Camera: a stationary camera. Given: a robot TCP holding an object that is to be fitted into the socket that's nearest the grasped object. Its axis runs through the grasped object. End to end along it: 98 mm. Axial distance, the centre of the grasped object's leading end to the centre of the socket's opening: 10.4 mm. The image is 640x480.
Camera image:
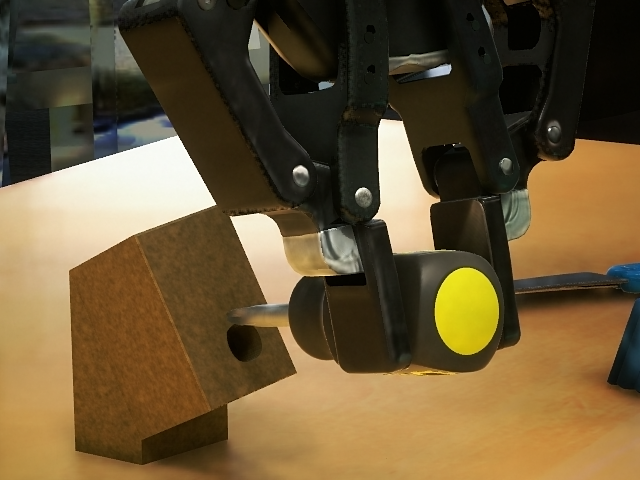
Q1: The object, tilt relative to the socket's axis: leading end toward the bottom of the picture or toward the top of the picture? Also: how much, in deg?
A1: 14° up
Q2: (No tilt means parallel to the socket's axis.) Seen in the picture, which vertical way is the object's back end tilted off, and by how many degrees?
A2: Down, 14°
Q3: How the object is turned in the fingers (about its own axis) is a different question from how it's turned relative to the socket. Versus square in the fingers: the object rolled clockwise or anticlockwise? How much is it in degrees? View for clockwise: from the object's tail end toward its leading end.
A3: 4° clockwise
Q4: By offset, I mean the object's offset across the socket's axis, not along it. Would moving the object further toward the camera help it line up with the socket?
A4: No
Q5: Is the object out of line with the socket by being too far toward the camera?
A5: Yes
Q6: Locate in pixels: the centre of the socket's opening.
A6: [244, 341]
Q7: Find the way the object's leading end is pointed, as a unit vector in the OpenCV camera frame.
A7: [-0.63, 0.04, 0.78]
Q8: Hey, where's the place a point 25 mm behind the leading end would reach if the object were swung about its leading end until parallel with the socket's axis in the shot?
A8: [280, 292]
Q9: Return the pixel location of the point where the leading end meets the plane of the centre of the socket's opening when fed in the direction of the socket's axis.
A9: [209, 326]
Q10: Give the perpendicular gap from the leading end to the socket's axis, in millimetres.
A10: 12
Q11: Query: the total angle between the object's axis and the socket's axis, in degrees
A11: 14
